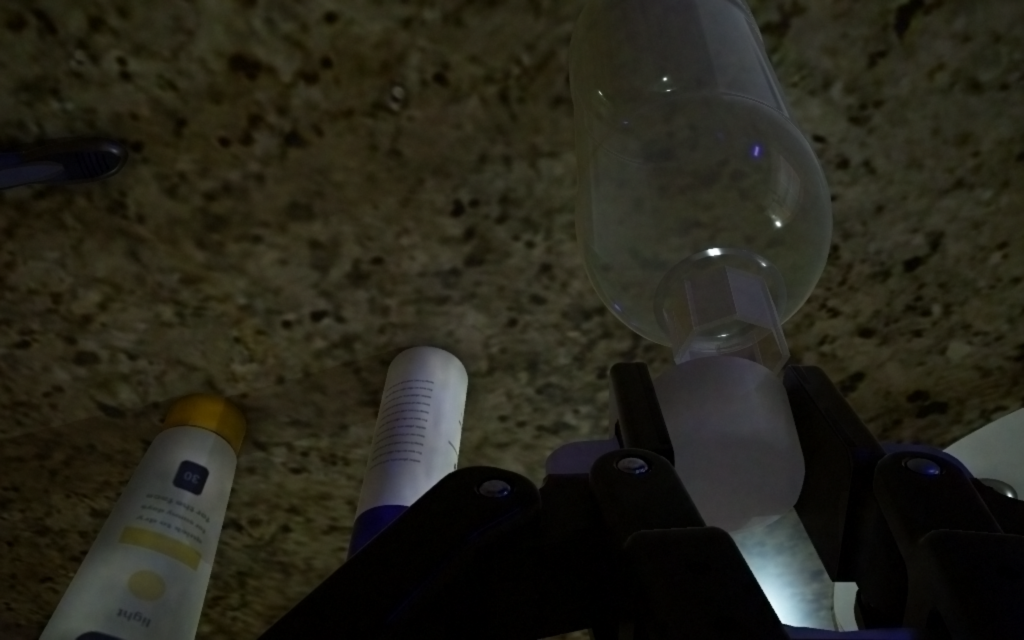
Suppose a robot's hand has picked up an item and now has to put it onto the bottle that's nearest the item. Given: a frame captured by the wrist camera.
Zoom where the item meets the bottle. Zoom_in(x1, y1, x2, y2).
zoom_in(550, 220, 900, 570)
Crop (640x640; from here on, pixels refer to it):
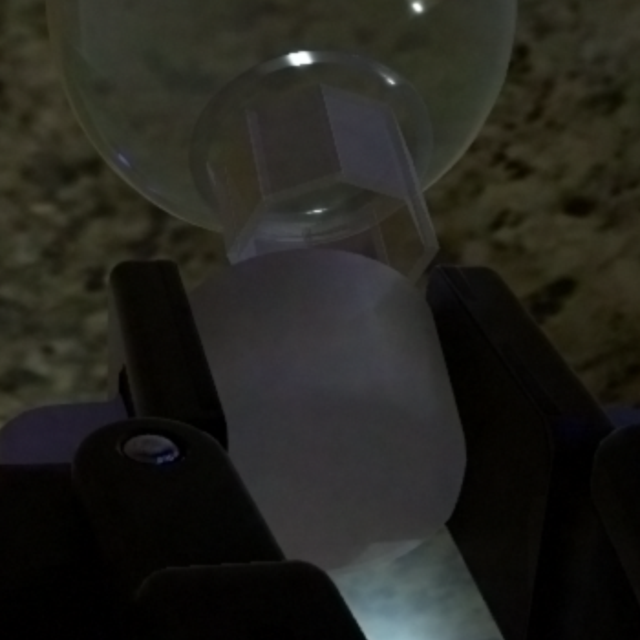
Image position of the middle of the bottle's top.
[333, 252]
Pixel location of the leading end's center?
[296, 350]
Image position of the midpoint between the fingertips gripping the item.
[293, 347]
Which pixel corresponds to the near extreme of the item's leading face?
[272, 250]
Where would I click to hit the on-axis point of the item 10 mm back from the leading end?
[309, 422]
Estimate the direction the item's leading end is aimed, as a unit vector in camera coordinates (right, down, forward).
[0.04, -0.62, 0.78]
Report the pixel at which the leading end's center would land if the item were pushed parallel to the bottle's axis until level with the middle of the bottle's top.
[276, 252]
